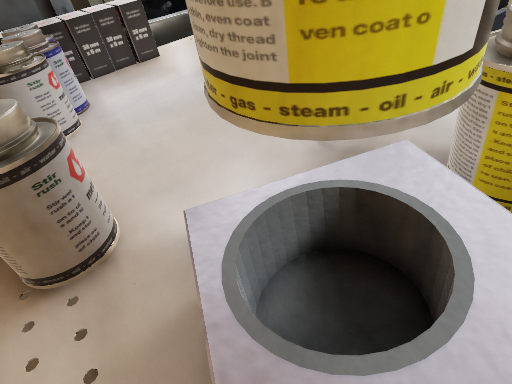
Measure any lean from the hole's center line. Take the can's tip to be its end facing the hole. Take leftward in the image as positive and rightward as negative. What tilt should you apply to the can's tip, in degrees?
-3°
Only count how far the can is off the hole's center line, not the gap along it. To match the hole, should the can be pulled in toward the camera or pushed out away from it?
Pulled in
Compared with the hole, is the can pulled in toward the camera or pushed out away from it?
Pushed out
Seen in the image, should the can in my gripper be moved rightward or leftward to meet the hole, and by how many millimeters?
Leftward, 1 mm
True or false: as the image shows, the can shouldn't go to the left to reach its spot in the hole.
False
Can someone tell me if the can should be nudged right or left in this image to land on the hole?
It should be nudged left.
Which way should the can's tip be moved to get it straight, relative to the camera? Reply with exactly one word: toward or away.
toward
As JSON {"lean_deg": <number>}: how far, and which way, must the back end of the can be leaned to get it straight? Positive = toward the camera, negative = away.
{"lean_deg": -2}
